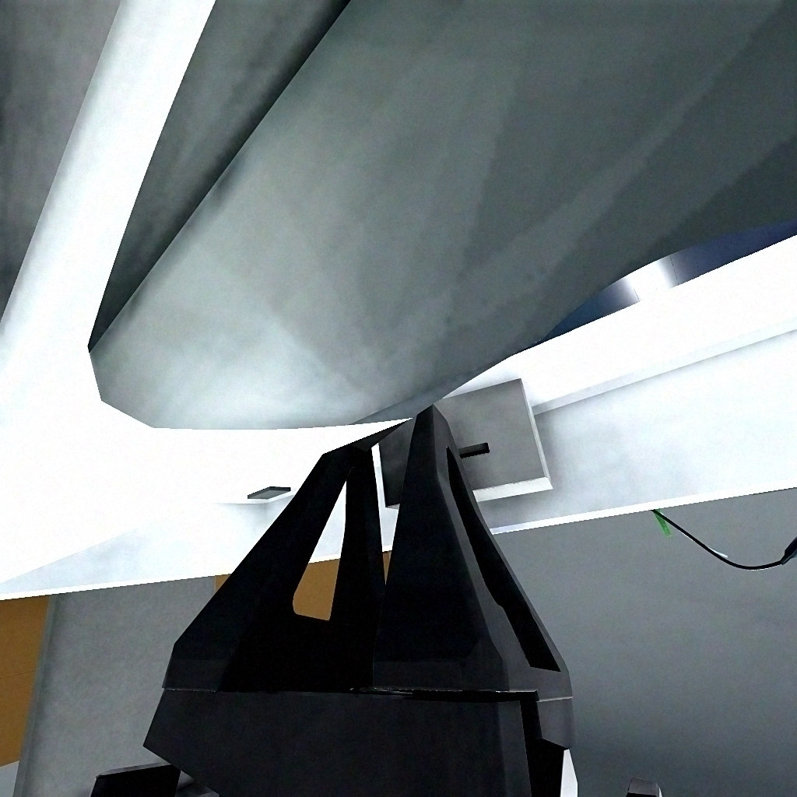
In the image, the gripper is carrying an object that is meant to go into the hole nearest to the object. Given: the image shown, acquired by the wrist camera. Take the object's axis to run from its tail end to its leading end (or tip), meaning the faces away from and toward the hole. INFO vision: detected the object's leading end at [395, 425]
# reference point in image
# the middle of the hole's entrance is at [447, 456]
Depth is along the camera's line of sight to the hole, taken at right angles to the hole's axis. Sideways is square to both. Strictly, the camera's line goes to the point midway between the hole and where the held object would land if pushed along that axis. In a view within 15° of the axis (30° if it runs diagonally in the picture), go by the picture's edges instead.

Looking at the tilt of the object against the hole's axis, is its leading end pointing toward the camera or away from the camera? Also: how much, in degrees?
Toward, 4°
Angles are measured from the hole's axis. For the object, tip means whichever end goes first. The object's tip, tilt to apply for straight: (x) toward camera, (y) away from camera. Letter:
y
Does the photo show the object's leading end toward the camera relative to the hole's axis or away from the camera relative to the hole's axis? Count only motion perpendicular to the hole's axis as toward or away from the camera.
Away
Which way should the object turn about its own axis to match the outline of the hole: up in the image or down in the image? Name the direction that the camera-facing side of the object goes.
Down
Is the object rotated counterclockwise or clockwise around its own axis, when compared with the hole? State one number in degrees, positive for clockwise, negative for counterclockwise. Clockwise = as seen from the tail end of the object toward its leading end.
-23
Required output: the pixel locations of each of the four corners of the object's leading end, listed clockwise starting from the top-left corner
[363, 446], [426, 398], [429, 403], [366, 451]
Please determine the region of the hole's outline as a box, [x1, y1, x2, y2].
[408, 442, 489, 469]
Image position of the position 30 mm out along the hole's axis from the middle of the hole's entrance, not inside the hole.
[417, 437]
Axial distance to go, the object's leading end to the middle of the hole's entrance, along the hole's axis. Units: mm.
11.4 mm
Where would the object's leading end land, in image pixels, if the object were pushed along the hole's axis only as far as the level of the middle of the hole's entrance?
[408, 432]
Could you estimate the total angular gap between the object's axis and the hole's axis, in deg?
4°
